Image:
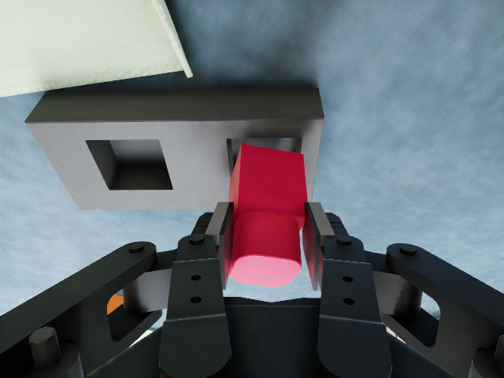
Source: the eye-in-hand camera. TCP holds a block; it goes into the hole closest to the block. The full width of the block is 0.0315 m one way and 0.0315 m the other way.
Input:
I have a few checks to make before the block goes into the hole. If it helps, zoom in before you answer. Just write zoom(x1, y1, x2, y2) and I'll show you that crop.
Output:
zoom(140, 70, 370, 300)
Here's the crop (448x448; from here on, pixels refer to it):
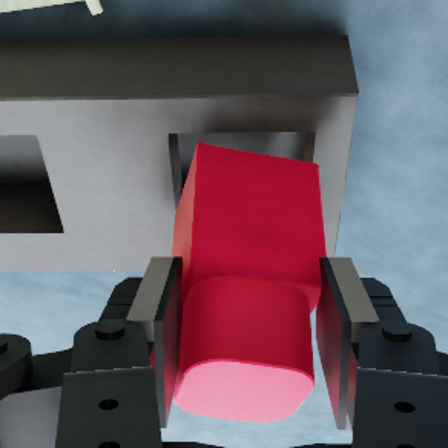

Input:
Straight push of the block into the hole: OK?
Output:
Not yet. Tilt the block's rear end 4° toward the camera, pivoting on its leading end. Roll it 15° counterclockwise, as seen from its rear end. Then guide it straight in.

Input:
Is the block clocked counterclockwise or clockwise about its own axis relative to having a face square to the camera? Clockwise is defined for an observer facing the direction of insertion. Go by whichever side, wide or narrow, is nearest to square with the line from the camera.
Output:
clockwise

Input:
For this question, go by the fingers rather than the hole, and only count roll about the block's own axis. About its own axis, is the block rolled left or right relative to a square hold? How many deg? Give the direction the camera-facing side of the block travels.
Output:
right, 15°
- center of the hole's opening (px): (241, 186)
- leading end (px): (243, 192)
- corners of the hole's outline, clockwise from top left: (167, 133), (316, 131), (306, 231), (177, 232)
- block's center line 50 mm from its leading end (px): (242, 361)
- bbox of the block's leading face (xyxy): [174, 139, 320, 237]
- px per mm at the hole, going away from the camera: 2.7
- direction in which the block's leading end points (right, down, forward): [0.02, -0.78, 0.62]
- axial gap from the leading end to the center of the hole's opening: 4.0 mm
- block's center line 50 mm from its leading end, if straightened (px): (245, 354)
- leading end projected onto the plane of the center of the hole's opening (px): (243, 181)
